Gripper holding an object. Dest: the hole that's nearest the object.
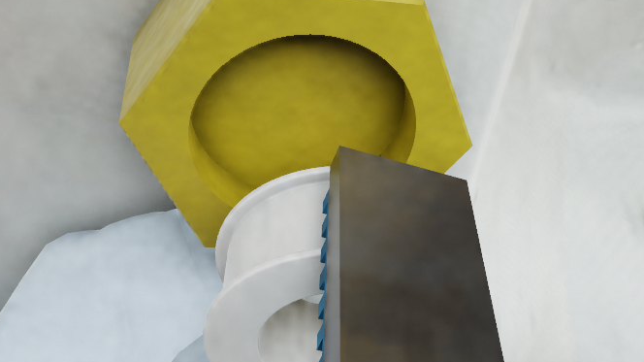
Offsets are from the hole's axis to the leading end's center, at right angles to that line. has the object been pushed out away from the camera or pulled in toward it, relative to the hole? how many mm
pushed out away from the camera, 6.4 mm
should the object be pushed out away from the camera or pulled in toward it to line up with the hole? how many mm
pulled in toward the camera, 6.4 mm
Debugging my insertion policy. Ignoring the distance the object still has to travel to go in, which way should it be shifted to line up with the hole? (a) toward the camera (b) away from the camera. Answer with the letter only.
a
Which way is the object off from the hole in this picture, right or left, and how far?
Right, 2.4 mm
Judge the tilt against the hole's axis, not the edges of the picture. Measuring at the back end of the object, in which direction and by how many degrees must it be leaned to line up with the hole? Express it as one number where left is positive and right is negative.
-8°
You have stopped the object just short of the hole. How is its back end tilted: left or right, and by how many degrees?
Left, 8°
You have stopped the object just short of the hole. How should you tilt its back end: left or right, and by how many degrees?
Right, 8°
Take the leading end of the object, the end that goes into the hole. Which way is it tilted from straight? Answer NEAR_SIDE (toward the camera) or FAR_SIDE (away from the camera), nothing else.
NEAR_SIDE
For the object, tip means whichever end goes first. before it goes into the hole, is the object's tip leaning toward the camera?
yes
